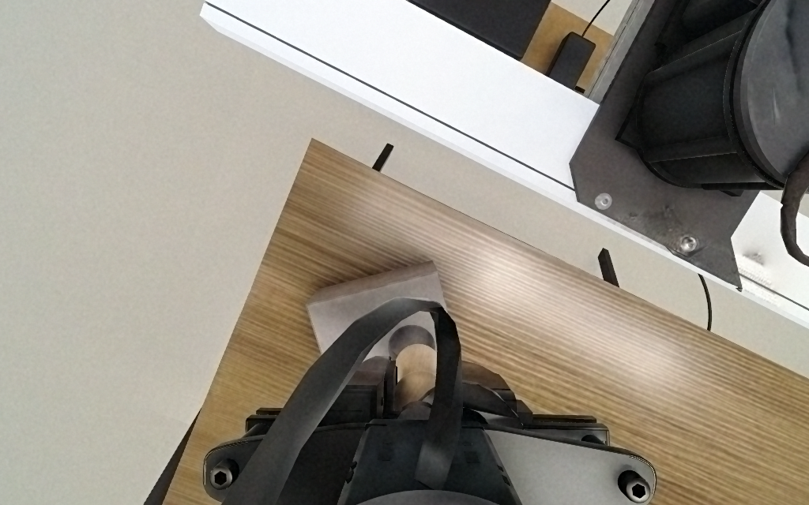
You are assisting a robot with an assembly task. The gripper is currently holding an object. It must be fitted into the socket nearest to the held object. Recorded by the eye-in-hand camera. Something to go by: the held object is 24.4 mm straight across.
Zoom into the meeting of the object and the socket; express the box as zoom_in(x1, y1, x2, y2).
zoom_in(310, 270, 540, 500)
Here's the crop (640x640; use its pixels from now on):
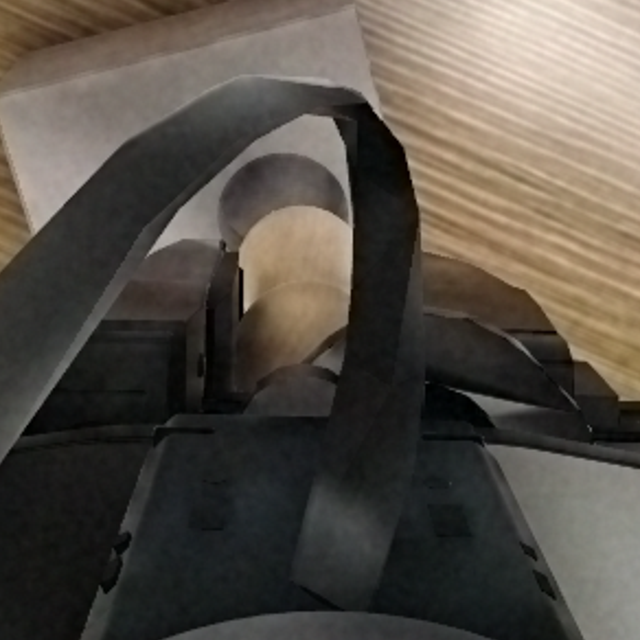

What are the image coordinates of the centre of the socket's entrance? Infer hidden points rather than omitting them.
(282, 215)

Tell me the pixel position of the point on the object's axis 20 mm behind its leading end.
(303, 301)

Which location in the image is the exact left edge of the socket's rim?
(217, 221)

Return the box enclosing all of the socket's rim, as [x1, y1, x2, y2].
[217, 152, 348, 275]

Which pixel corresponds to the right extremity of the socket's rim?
(348, 208)

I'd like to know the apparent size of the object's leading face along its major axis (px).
136

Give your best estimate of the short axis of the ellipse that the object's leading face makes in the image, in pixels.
131

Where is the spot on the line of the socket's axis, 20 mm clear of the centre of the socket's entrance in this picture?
(287, 264)

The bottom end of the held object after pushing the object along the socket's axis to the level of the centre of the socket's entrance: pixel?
(296, 231)

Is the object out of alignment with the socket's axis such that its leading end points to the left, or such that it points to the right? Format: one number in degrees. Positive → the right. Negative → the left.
1

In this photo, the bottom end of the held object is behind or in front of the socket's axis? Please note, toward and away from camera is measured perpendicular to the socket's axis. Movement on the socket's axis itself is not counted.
behind

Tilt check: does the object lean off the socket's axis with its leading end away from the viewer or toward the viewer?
away

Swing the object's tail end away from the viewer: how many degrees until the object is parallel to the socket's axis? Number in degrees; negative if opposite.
16

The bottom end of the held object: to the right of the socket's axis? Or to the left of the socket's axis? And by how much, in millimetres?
2.5 mm right

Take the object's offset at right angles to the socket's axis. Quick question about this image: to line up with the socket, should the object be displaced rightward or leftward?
It should be displaced leftward.
